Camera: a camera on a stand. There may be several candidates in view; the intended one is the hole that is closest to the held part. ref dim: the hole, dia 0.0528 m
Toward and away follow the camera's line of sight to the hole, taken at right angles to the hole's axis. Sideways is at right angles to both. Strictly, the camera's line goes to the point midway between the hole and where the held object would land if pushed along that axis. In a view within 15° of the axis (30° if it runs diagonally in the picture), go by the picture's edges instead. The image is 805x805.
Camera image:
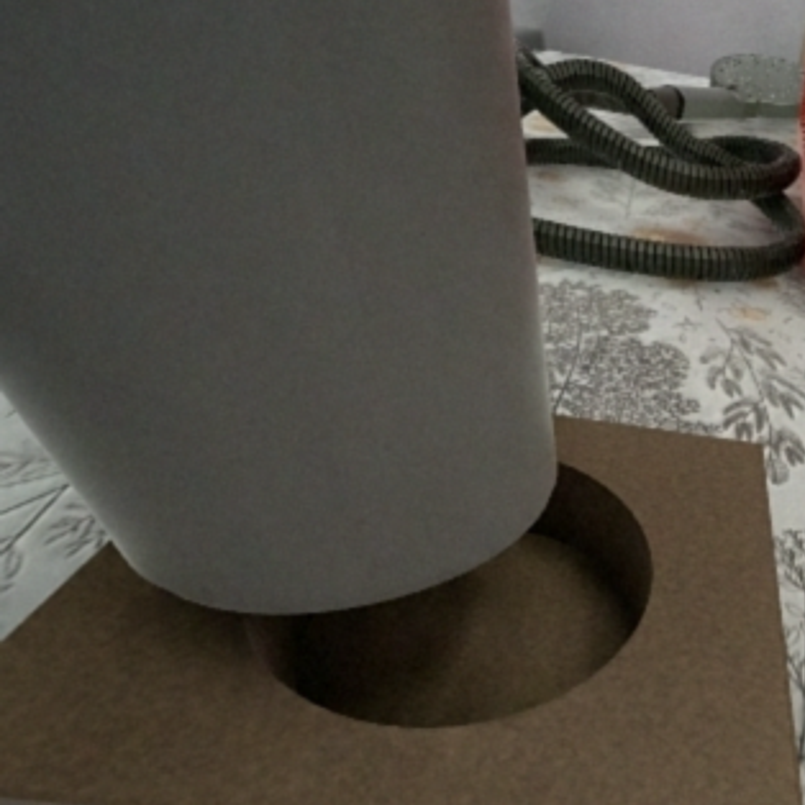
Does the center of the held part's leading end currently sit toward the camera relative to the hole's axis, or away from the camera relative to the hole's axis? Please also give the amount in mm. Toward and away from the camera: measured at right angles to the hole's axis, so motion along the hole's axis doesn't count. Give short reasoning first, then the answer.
Lower end at (366, 491), hole at (463, 556)
Gap along the axis ≈ 6.9 mm
Pushed straight in, it lands at (379, 531)
Its miss has a component of 40.7 px away from the camera
Scale that way ≈ 4.86 px/mm
Offset = 40.7 / 4.86 = 8.4 mm
So: Away, 8.4 mm
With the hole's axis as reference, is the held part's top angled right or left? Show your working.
Lower end at (366, 491)
30 mm back along its center line: (267, 215)
If it were straight, that would be at (278, 227)
The difference has a component of 11.7 px left
At about 12.22 px/mm, that's 11.7 / 12.22 = 1.0 mm
Its top leans asin(1.0 / 30) = 2° that way, so its lower end points right
So: Left
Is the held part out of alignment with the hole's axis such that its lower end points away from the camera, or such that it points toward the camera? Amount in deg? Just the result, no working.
Toward, 9 deg
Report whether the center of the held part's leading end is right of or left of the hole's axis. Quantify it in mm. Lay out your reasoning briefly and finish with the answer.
Lower end at (366, 491), hole at (463, 556)
Gap along the axis ≈ 6.9 mm
Pushed straight in, it lands at (379, 531)
Its miss has a component of 74.9 px left
Scale that way ≈ 7.67 px/mm
Offset = 74.9 / 7.67 = 9.8 mm
So: Left, 9.8 mm
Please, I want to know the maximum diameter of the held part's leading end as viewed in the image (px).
427 px
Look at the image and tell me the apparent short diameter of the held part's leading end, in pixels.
188 px
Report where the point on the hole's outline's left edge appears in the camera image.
(241, 601)
